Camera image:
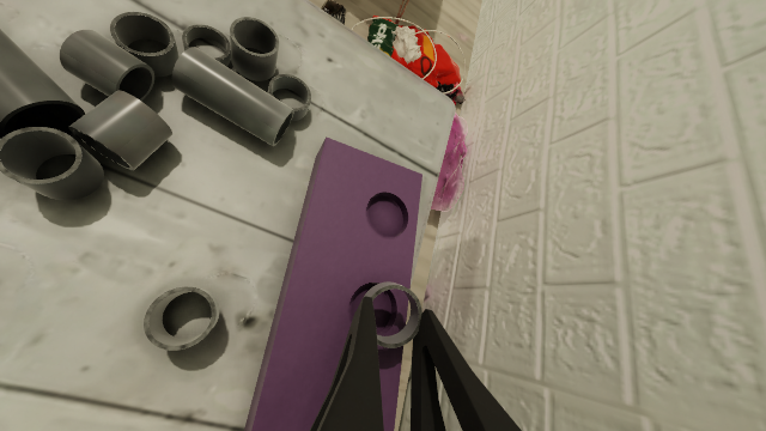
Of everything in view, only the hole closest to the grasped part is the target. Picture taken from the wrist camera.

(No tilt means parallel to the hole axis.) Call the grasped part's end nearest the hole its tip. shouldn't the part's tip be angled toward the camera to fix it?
yes
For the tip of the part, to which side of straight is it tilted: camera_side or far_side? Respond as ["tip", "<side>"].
["tip", "far_side"]
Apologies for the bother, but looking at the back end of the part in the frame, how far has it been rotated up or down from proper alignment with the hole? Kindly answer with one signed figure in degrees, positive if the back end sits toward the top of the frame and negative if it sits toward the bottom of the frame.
-11°
